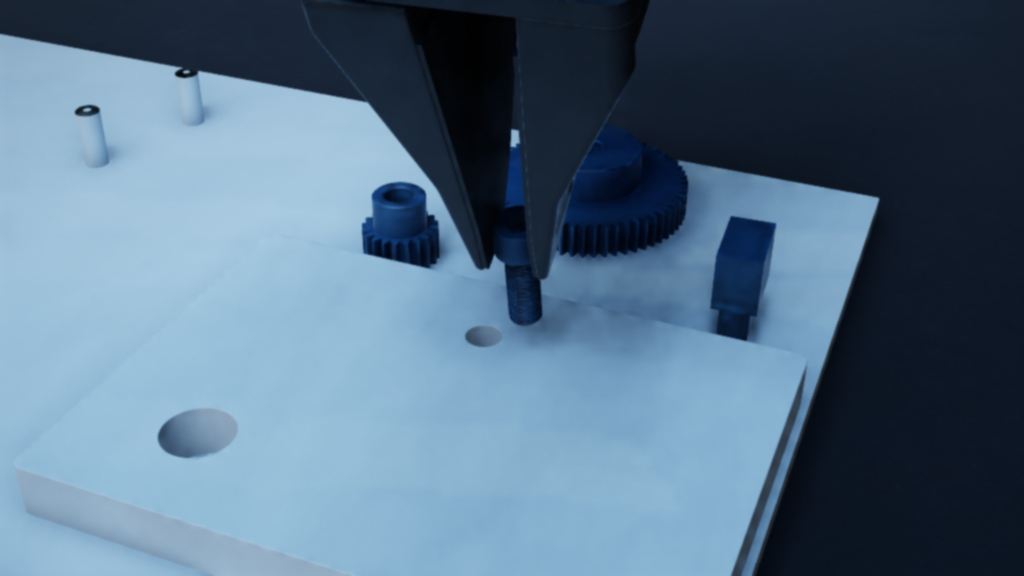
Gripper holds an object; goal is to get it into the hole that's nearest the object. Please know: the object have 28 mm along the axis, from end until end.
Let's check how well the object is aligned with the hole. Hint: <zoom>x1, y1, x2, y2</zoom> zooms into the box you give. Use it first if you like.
<zoom>410, 210, 620, 420</zoom>
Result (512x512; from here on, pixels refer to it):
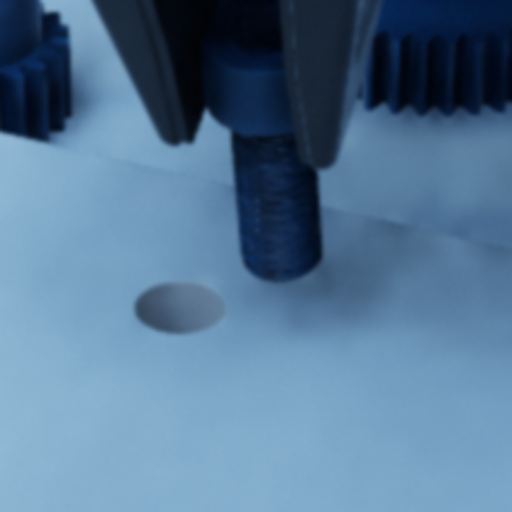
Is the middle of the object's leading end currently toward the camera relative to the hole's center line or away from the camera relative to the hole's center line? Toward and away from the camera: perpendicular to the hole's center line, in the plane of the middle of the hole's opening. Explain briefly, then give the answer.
Lower end at (281, 253), hole at (180, 306)
Gap along the axis ≈ 9.9 mm
Pushed straight in, it lands at (280, 336)
Its miss has a component of 29.4 px toward the camera
Scale that way ≈ 5.81 px/mm
Offset = 29.4 / 5.81 = 5.1 mm
So: toward
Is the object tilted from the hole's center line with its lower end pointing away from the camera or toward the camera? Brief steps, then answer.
Lower end at (281, 253)
20 mm back along its center line: (270, 96)
If it were straight, that would be at (284, 78)
The difference has a component of 15.7 px toward the camera
At about 5.53 px/mm, that's 15.7 / 5.53 = 2.8 mm
Its tail end leans asin(2.8 / 20) = 8° that way, so its lower end points away from the camera
So: away
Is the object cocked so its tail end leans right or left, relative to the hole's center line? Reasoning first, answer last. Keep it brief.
Lower end at (281, 253)
20 mm back along its center line: (270, 96)
If it were straight, that would be at (284, 78)
The difference has a component of 14.4 px left
At about 10.67 px/mm, that's 14.4 / 10.67 = 1.3 mm
Its tail end leans asin(1.3 / 20) = 4° that way, so its lower end points right
So: left
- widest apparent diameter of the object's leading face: 82 px
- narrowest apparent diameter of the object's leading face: 55 px
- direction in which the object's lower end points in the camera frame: [0.06, 0.75, 0.66]
